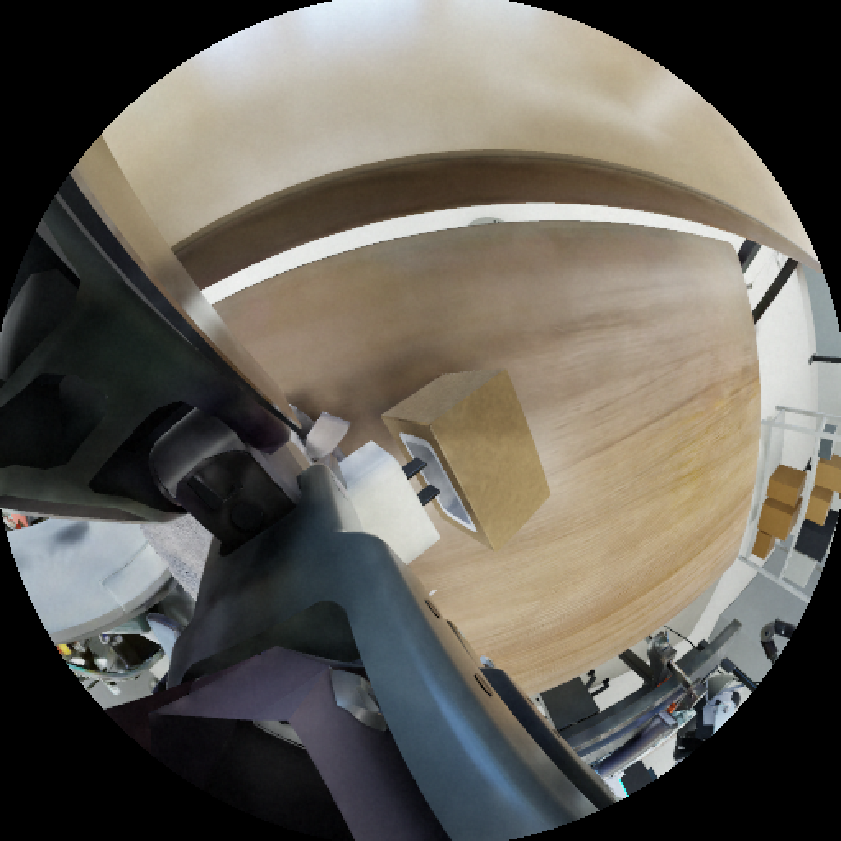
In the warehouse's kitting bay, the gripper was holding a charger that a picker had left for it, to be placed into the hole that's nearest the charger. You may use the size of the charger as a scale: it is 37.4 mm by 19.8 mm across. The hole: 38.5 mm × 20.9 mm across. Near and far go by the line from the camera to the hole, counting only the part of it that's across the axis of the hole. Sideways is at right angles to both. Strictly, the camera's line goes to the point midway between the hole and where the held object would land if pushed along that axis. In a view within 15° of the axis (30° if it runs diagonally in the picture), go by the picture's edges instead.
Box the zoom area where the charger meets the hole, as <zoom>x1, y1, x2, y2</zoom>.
<zoom>310, 360, 530, 580</zoom>
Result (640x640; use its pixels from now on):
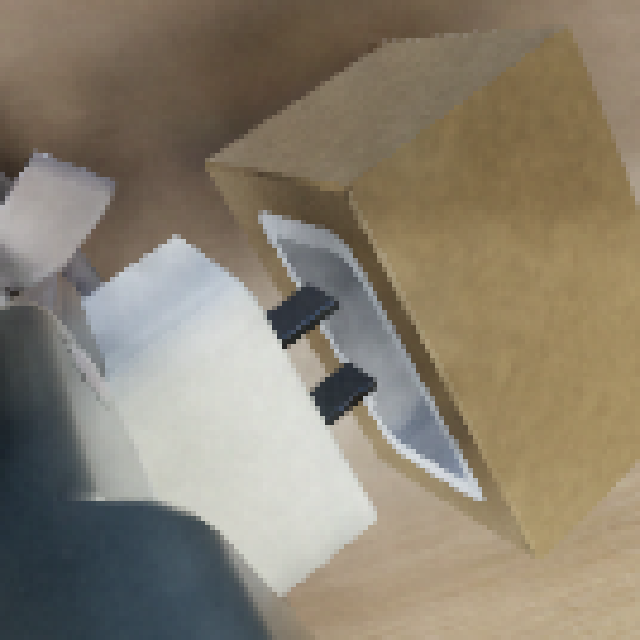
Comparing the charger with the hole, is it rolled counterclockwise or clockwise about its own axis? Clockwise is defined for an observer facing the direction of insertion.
clockwise
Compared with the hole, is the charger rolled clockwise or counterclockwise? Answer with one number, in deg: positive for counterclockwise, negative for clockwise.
-9
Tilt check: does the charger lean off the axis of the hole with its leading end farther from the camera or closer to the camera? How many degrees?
1° closer
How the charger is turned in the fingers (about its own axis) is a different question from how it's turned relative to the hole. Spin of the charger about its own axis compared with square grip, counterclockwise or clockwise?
clockwise
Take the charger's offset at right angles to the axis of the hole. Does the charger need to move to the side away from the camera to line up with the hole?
Yes
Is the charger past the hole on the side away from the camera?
No
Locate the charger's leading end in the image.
[345, 335]
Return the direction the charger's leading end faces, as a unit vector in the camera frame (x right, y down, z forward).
[0.77, -0.54, 0.34]
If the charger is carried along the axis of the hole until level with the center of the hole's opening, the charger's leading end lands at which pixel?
[377, 309]
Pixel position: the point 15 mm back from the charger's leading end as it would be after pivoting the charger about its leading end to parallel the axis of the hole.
[241, 416]
